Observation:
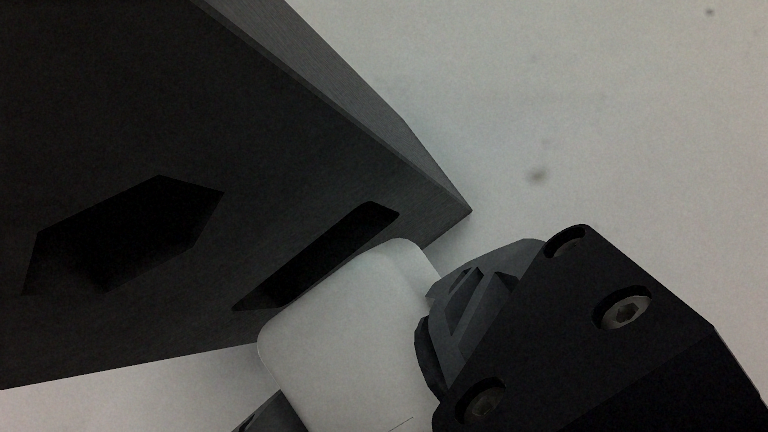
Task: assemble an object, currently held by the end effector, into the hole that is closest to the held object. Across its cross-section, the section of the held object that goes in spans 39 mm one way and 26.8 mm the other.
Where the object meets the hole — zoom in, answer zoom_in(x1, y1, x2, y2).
zoom_in(120, 92, 460, 432)
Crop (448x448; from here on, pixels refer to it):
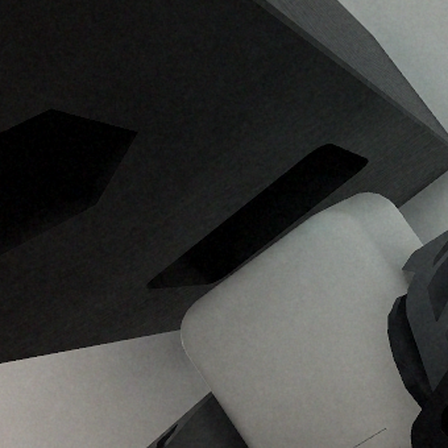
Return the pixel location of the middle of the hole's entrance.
(263,221)
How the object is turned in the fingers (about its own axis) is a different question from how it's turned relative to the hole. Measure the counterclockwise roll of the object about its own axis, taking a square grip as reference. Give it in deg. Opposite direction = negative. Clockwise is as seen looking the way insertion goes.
7
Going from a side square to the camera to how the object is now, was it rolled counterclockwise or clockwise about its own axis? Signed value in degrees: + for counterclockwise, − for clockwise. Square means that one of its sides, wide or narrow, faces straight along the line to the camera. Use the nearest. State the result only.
25
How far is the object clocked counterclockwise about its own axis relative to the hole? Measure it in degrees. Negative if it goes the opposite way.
6
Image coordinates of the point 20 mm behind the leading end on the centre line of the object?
(340,342)
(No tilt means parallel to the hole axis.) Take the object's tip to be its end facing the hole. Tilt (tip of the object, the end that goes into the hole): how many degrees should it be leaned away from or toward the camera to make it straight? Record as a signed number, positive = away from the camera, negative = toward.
10°
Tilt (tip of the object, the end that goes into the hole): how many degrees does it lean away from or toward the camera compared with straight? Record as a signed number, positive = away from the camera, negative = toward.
-10°
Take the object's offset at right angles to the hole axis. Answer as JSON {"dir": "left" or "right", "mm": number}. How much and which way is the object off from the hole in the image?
{"dir": "left", "mm": 0.9}
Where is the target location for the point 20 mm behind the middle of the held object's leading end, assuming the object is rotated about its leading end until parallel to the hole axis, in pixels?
(338,343)
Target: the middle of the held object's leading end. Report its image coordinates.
(275,247)
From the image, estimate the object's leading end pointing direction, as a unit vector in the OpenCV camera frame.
[-0.57, -0.81, 0.09]
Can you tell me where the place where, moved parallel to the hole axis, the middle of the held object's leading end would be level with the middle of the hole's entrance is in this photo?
(259,223)
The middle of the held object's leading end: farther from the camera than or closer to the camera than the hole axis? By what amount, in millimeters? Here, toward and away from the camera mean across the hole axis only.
0.0 mm
